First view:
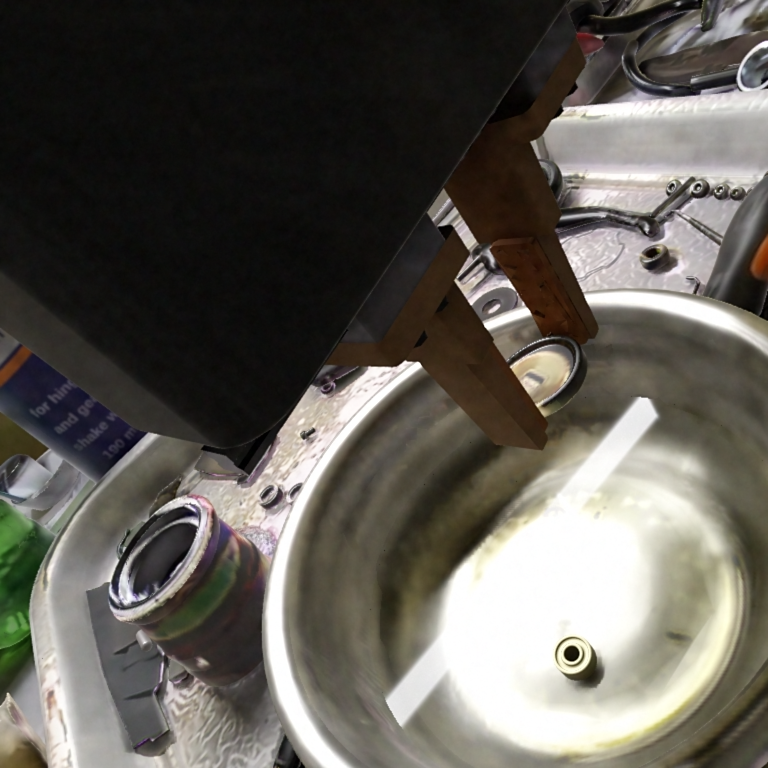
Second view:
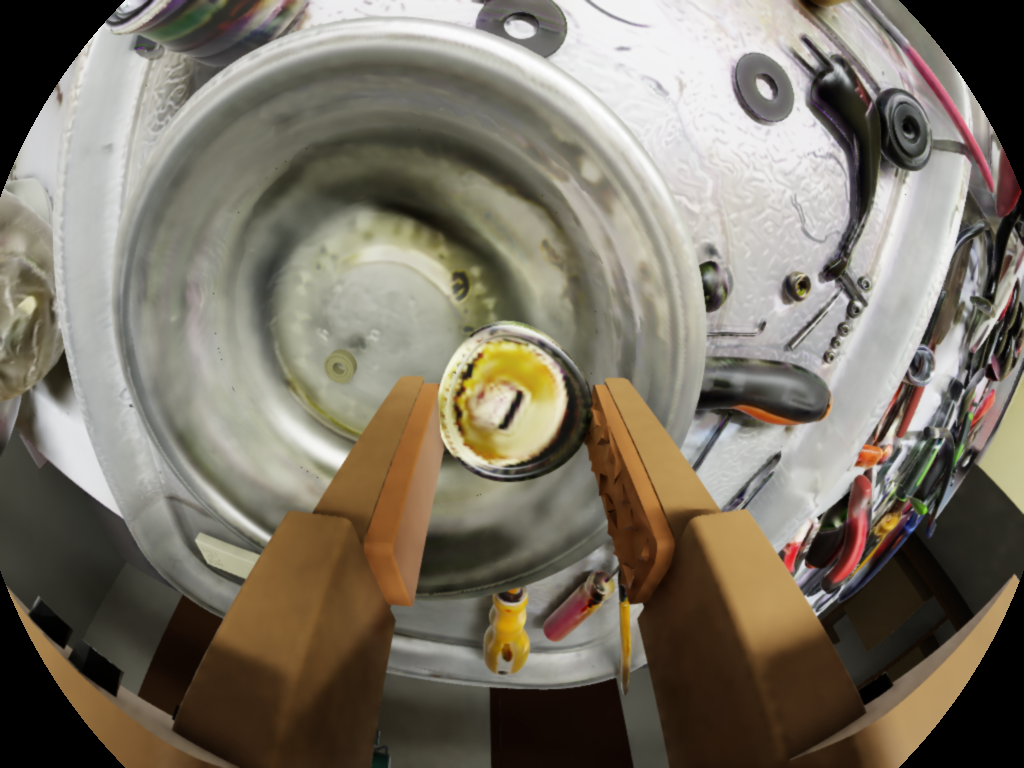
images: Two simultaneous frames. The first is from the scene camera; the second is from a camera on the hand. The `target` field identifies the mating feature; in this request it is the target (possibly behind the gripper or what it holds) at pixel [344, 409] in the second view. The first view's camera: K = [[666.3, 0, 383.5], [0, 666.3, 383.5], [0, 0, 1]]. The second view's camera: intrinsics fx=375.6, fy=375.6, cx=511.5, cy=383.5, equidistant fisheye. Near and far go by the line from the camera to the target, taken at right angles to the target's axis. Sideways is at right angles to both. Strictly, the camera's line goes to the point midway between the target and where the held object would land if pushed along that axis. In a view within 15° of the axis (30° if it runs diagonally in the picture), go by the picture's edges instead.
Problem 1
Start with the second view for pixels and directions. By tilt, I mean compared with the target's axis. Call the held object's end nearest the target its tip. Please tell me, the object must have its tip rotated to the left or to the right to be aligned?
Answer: To the left.

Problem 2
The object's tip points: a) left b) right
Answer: b

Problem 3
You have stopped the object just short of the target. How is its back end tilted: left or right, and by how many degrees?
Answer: Left, 4°

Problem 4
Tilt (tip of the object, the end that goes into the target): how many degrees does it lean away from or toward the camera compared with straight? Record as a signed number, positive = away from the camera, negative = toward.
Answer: 7°

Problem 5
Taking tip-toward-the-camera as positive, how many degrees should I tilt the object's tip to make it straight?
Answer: 7 degrees

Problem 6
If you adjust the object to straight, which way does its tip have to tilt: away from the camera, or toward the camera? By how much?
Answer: Toward the camera, 7 degrees

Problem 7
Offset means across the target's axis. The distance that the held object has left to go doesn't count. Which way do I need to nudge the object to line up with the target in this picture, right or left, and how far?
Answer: Left, 28.6 mm

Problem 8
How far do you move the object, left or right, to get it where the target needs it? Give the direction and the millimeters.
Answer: 28.6 mm left

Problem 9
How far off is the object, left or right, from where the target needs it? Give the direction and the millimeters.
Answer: 28.6 mm right

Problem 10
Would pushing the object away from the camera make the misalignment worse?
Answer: No
